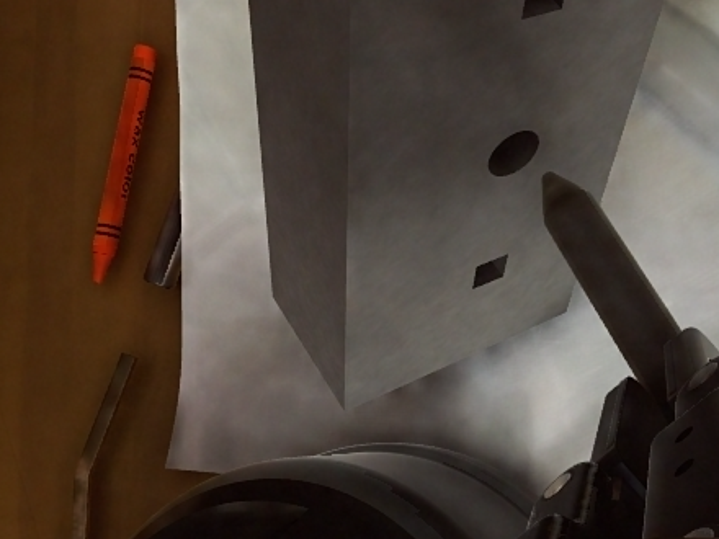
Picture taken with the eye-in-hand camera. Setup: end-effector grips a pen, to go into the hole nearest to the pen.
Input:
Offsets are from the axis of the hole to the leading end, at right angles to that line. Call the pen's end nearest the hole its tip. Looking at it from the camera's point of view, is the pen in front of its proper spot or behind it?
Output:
behind

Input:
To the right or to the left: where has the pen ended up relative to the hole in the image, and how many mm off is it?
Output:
To the right, 2.7 mm

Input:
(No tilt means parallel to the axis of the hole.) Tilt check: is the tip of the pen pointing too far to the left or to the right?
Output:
right

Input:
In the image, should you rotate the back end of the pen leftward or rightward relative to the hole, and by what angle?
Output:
Rightward, 5°

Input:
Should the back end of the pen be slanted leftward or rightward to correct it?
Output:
It should be slanted rightward.

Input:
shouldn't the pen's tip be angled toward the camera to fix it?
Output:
yes

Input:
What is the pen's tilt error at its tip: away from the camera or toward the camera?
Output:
The tip is off by 13° away from the camera.
